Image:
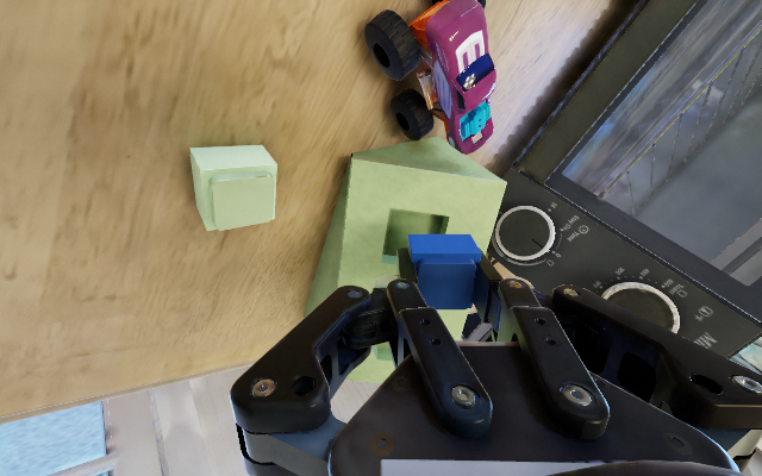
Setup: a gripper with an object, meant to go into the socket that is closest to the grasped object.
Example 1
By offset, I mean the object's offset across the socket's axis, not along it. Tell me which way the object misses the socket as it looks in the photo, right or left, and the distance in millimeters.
Right, 8 millimeters
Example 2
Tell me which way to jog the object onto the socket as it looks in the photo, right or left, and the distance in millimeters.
Left, 8 millimeters
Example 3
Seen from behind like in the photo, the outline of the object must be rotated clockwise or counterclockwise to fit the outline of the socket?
clockwise
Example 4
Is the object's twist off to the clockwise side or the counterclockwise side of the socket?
counterclockwise
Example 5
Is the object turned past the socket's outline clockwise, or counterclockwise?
counterclockwise
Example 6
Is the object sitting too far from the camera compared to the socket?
Yes
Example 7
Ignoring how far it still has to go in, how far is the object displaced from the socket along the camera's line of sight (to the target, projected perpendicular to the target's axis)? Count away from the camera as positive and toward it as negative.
+4 mm
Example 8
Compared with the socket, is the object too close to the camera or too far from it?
Too far
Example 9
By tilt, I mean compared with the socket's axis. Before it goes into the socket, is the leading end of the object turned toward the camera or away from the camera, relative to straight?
toward
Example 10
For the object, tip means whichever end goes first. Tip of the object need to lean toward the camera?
No
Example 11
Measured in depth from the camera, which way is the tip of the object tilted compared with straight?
Toward the camera
